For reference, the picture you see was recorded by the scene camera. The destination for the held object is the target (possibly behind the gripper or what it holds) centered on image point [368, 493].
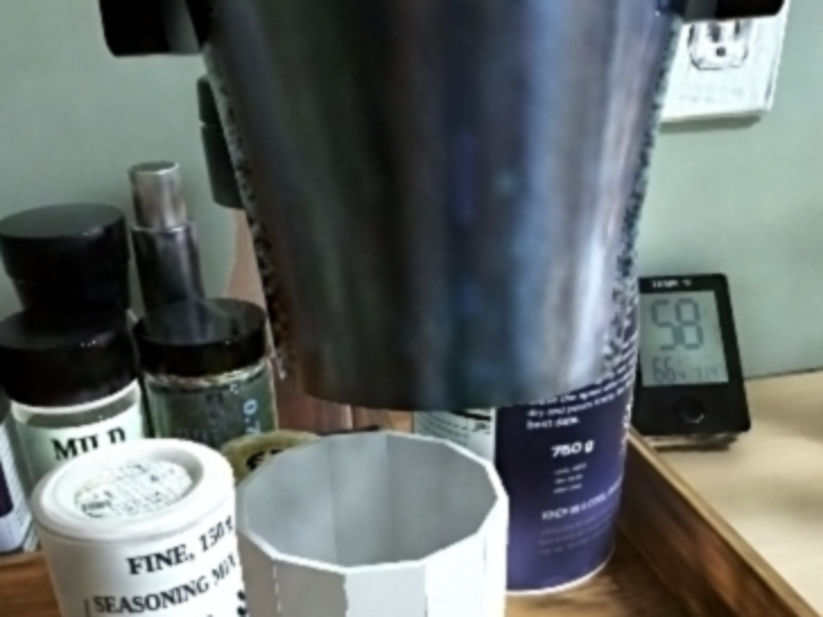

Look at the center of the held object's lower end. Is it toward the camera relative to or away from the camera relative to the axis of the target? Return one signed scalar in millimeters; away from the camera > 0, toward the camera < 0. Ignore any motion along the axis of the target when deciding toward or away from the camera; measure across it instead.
1.1
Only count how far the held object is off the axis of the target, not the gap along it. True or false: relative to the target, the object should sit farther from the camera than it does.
False
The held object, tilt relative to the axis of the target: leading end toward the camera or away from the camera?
toward
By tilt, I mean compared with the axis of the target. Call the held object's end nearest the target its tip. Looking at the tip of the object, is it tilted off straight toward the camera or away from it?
Toward
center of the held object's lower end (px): x=447, y=355
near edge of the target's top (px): x=365, y=573
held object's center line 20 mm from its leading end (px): x=443, y=205
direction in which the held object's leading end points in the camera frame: [0.06, 0.89, 0.46]
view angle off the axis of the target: 59°
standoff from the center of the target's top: 21.4 mm
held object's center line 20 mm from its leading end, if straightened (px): x=446, y=209
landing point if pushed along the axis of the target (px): x=448, y=487
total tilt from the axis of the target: 7°
